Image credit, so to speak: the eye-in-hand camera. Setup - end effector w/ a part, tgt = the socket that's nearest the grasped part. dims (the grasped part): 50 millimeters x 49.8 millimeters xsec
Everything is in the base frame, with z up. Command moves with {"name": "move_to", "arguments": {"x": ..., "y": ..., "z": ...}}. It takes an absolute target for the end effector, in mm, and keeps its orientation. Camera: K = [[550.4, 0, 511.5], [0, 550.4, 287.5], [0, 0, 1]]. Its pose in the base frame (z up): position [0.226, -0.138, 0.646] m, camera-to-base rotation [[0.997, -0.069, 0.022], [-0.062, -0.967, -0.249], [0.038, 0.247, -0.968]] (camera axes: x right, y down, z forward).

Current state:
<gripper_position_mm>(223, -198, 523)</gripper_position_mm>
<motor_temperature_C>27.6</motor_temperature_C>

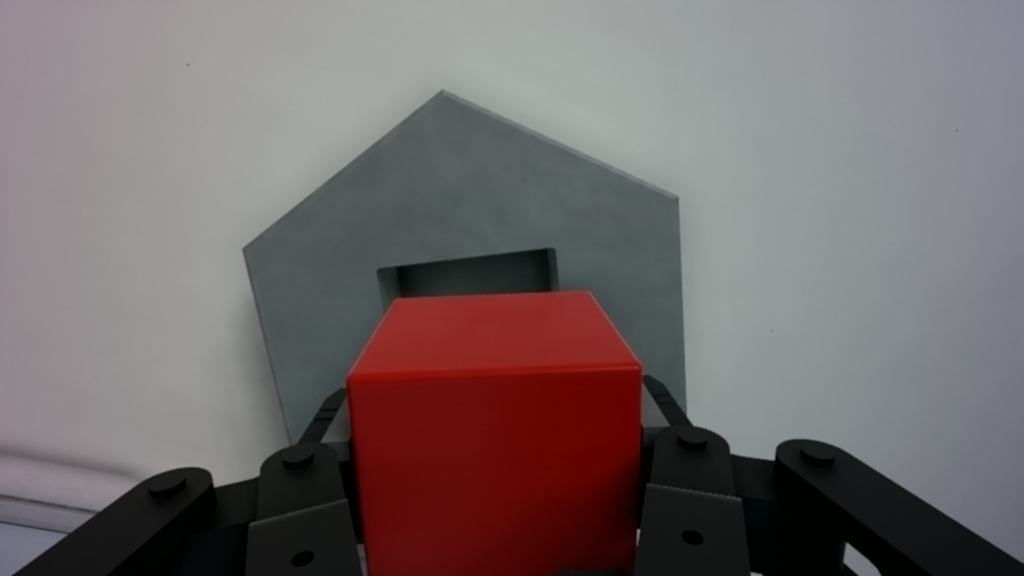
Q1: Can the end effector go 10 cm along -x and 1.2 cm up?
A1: {"name": "move_to", "arguments": {"x": 123, "y": -198, "z": 535}}
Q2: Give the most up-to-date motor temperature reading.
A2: 27.6 C
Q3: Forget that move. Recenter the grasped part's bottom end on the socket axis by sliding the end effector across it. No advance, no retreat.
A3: {"name": "move_to", "arguments": {"x": 218, "y": -195, "z": 523}}
